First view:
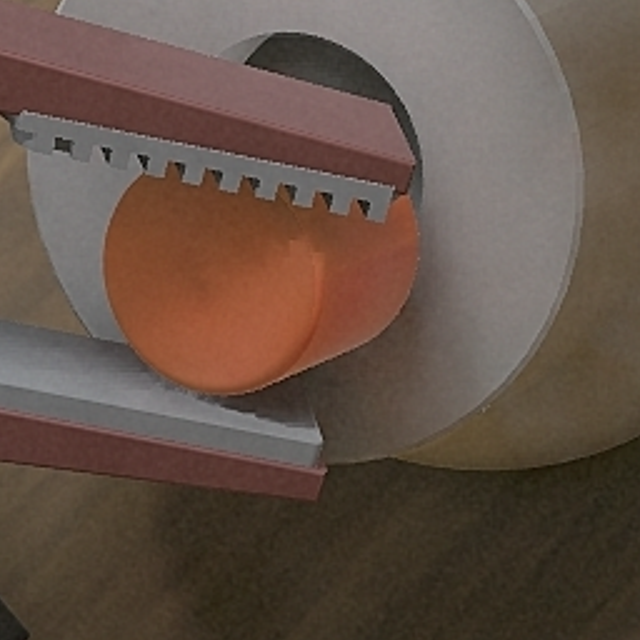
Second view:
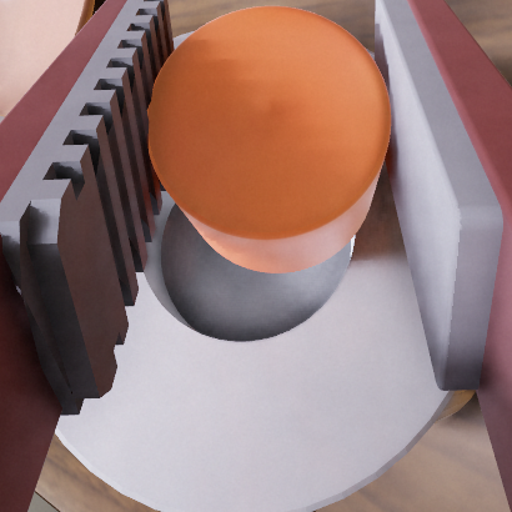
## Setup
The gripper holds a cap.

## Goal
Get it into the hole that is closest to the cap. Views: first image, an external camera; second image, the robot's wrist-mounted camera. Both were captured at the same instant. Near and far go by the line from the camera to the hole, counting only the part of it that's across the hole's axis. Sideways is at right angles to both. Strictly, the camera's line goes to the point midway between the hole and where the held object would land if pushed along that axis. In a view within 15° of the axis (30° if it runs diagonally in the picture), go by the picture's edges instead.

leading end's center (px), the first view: (308, 235)
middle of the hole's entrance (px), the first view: (294, 169)
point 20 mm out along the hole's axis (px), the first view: (220, 201)
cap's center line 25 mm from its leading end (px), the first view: (205, 276)
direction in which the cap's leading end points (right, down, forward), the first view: [0.48, -0.16, 0.86]
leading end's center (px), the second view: (278, 171)
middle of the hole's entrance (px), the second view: (246, 219)
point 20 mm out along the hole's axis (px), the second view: (228, 174)
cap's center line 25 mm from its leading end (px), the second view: (267, 106)
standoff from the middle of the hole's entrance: 5 mm
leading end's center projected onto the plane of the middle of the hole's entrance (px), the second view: (280, 181)
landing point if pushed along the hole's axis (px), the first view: (324, 227)
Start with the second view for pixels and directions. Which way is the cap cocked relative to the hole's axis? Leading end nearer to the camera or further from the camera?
further
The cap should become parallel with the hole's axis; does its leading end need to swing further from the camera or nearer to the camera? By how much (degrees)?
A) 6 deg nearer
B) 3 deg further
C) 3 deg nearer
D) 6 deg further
C
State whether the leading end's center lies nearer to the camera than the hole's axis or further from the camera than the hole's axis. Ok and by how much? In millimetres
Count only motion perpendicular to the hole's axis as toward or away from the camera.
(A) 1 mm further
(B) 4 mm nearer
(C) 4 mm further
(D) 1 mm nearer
C
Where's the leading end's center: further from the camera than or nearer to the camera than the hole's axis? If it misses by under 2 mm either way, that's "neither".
further
